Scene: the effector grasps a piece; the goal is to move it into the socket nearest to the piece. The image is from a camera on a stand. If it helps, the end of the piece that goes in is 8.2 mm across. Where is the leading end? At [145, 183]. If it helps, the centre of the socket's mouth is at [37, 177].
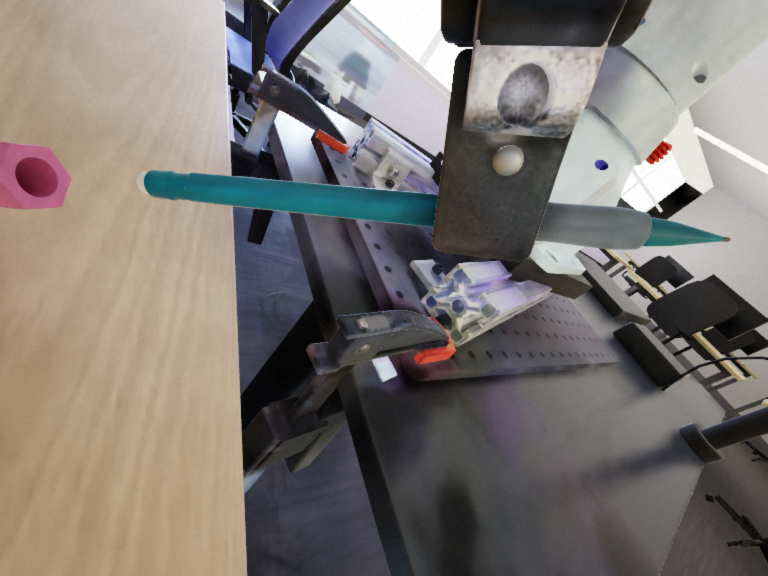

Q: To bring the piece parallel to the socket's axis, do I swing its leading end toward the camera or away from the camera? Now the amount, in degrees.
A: toward, 8.2°

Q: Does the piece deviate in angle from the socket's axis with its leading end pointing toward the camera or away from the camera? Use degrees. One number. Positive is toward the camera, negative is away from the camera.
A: -8.2

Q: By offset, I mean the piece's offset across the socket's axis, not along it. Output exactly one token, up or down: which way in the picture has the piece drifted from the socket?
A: up

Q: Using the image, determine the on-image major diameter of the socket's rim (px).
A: 46 px

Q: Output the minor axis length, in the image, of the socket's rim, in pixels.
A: 36 px

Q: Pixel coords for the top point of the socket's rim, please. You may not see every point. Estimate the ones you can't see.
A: [34, 157]

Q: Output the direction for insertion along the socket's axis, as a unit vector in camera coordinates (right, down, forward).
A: [-0.99, -0.11, 0.03]

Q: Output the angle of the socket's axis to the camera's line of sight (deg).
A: 40.9°

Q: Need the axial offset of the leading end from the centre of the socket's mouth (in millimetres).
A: 34 mm

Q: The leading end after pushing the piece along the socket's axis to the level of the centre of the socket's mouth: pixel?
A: [35, 172]
